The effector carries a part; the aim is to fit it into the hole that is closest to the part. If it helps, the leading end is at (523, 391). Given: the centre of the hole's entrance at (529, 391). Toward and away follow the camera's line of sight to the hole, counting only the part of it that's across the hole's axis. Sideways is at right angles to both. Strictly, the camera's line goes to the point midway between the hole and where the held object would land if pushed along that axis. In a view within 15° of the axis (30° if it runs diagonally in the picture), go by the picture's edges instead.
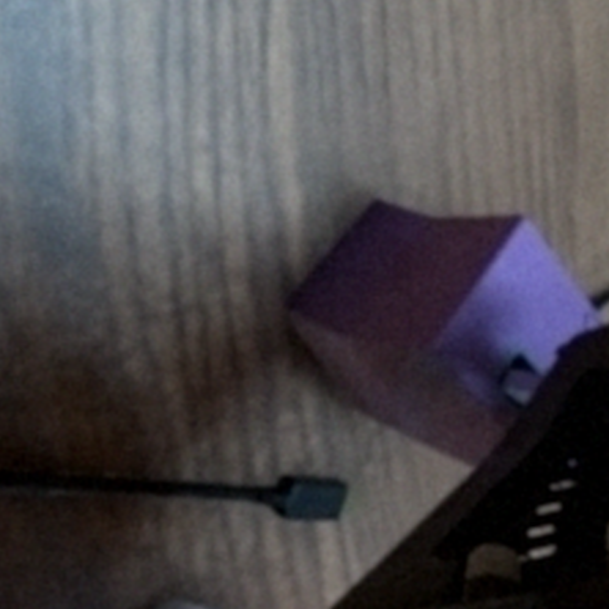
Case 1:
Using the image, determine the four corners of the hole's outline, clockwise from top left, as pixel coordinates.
(518, 348), (560, 397), (540, 432), (496, 384)
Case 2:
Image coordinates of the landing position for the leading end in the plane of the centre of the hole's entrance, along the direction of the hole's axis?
(518, 390)
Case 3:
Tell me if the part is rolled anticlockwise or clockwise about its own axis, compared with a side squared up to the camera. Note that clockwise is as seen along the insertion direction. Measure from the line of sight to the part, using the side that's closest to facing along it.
Clockwise
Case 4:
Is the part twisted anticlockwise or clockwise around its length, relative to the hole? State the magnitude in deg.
Anticlockwise, 11 degrees
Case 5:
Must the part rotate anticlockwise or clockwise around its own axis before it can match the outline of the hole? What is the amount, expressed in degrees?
Clockwise, 11 degrees
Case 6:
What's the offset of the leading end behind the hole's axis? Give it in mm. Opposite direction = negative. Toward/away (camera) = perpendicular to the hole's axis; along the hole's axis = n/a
-3.2
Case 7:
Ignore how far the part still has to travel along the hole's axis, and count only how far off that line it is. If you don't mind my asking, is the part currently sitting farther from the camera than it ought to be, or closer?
closer
